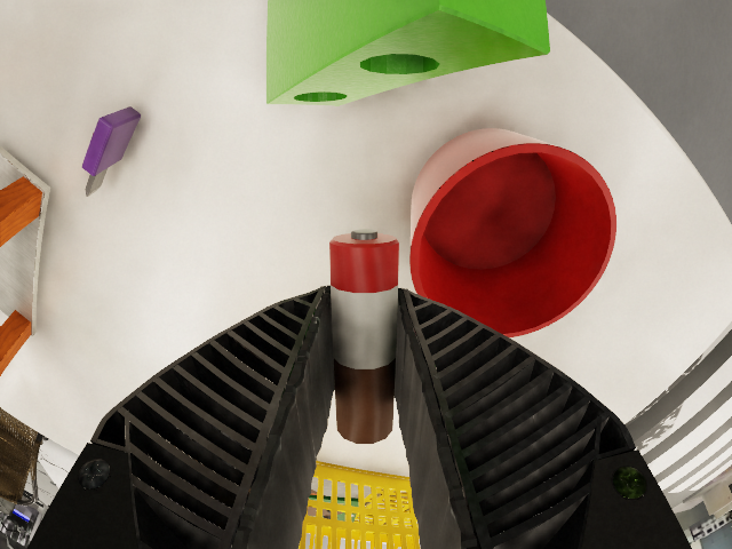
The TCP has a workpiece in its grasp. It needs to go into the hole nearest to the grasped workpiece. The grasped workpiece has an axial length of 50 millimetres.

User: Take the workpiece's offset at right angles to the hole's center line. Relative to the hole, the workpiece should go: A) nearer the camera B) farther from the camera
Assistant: B
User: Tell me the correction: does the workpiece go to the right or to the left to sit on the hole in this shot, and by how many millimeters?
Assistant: To the right, 8 millimeters
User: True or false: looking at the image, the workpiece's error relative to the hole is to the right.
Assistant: False
